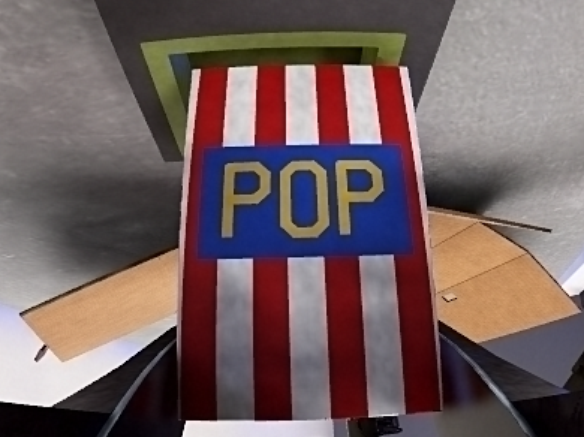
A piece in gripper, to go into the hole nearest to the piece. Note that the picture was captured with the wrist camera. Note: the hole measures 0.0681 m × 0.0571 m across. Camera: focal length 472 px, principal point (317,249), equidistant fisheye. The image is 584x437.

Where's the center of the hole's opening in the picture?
(275,101)
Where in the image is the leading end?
(299,117)
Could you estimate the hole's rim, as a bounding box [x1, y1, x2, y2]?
[167, 47, 379, 147]
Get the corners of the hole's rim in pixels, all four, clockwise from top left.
(167,54), (379,47), (358,141), (197,147)
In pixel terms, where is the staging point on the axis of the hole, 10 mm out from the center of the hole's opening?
(275,123)
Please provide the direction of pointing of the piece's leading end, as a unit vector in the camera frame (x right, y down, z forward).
[-0.04, -0.94, 0.34]
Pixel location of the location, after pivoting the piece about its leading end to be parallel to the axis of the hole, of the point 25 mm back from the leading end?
(302,179)
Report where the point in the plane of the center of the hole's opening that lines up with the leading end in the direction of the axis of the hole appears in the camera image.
(298,95)
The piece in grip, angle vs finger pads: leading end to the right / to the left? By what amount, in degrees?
0°
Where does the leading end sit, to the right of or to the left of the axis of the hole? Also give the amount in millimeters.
8.5 mm right
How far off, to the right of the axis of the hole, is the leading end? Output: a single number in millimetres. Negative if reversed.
8.5
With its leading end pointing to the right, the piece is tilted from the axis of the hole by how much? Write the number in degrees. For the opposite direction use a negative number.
1
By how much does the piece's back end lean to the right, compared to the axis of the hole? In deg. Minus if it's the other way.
-1
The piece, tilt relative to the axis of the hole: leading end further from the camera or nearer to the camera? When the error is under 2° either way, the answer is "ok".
ok
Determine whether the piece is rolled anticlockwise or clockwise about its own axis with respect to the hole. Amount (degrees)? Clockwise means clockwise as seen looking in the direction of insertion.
0°
